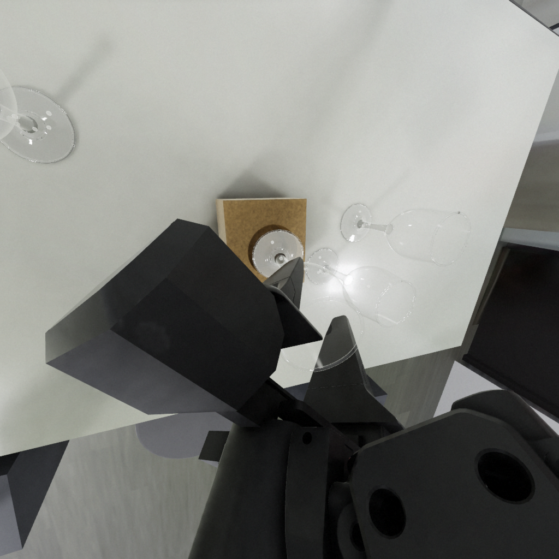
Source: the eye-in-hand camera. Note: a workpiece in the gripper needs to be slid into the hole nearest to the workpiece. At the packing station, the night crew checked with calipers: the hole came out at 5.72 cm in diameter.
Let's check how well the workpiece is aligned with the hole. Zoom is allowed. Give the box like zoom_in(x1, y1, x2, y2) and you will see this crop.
zoom_in(170, 140, 390, 360)
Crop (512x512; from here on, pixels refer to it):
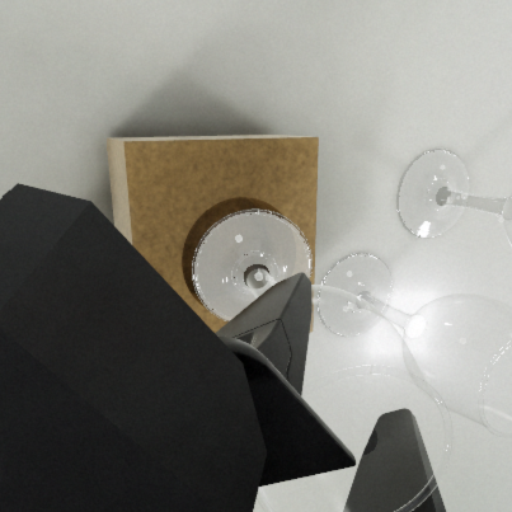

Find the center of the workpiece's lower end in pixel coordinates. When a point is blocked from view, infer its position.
(252, 268)

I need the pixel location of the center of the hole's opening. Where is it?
(241, 259)

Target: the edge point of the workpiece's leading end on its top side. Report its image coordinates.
(253, 208)

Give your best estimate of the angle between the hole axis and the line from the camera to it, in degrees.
24°

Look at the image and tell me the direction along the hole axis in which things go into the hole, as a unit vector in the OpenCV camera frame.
[-0.37, -0.32, 0.87]

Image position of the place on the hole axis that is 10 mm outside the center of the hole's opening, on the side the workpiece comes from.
(248, 263)

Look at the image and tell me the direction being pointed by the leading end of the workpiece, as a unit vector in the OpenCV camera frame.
[-0.17, -0.42, 0.89]

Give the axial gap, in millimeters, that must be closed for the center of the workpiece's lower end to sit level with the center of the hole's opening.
9.0 mm

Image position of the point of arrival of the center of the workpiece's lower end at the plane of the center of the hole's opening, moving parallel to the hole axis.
(245, 264)

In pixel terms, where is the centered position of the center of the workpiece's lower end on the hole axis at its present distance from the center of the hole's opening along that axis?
(248, 263)

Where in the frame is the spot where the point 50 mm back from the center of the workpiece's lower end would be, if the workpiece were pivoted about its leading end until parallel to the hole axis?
(300, 298)

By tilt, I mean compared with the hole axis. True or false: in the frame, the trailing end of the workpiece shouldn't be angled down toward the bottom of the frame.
True

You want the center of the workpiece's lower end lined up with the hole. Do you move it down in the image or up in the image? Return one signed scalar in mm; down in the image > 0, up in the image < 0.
-2.7

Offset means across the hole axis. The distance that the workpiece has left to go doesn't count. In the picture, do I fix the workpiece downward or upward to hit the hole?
Fix it upward in the picture.

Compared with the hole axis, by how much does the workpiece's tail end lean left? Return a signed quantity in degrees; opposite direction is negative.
12

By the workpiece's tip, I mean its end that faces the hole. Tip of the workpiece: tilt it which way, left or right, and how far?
12° to the left

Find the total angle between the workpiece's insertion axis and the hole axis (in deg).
13°
